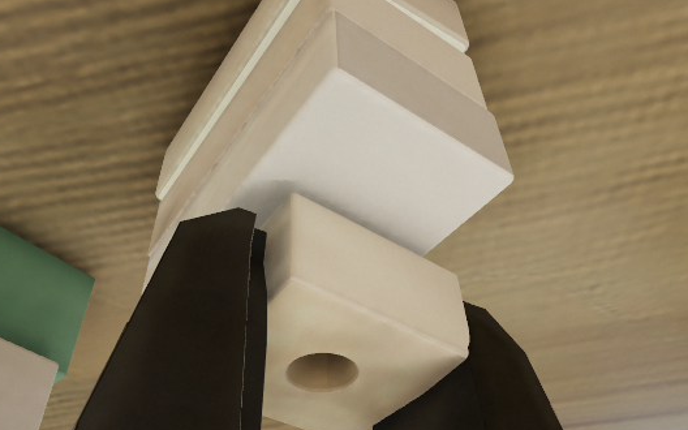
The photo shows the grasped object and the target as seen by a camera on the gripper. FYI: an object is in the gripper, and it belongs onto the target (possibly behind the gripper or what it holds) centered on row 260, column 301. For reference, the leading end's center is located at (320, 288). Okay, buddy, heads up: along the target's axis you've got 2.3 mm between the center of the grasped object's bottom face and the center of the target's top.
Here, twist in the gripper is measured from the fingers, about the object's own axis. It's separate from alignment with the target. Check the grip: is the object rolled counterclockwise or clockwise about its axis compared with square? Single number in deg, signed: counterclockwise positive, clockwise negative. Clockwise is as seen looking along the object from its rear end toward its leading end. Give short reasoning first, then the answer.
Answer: Across its leading end, its midline runs from (235, 250) to (395, 321)
Square in the fingers, that would run from (229, 258) to (403, 314)
So it's rolled about 8° clockwise
Answer: -8

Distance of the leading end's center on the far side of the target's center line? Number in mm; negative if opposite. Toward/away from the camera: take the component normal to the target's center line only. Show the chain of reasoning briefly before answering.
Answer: Leading end at (320, 288), target at (301, 260)
Gap along the axis ≈ 2.3 mm
Pushed straight on, it lands at (320, 276)
Its miss has a component of 16.1 px away from the camera
Scale that way ≈ 4.25 px/mm
Offset = 16.1 / 4.25 = 3.8 mm
Answer: 3.8

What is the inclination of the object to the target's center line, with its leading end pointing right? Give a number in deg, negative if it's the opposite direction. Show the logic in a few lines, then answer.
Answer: Leading end at (320, 288)
10 mm back along its center line: (321, 342)
If it were straight, that would be at (321, 343)
The difference has a component of 0.5 px right
At about 7.03 px/mm, that's 0.5 / 7.03 = 0.1 mm
Its rear end leans asin(0.1 / 10) = 1° that way, so its leading end points left
Answer: -1

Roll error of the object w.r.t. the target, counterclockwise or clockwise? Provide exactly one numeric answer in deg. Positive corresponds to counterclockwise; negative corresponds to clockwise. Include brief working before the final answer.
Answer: Across its leading end, its midline runs from (235, 250) to (395, 321)
Matched to the target, that would run from (234, 251) to (396, 320)
So it's rolled about 1° clockwise
Answer: -1

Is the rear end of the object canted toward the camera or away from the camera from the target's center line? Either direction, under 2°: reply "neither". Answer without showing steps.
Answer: neither

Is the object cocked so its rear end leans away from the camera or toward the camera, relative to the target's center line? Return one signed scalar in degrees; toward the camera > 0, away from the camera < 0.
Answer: 0

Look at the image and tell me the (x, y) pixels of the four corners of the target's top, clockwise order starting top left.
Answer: (334, 67), (520, 179), (281, 377), (128, 323)

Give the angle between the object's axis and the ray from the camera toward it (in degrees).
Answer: 51°

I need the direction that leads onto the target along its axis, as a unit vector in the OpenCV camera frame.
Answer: [0.00, -0.72, 0.70]

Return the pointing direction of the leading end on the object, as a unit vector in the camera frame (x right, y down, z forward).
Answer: [-0.01, -0.71, 0.70]
